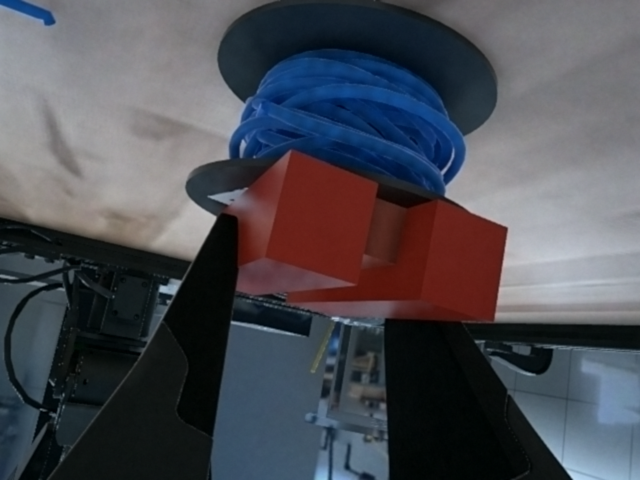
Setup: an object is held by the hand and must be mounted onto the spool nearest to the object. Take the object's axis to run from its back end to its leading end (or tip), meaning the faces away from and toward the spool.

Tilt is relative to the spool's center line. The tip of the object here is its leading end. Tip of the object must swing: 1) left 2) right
1
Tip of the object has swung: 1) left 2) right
2
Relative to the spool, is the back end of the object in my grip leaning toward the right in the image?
No
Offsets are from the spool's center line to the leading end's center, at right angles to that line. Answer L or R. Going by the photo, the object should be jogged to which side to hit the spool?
L
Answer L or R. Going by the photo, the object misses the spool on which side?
R
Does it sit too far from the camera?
No.
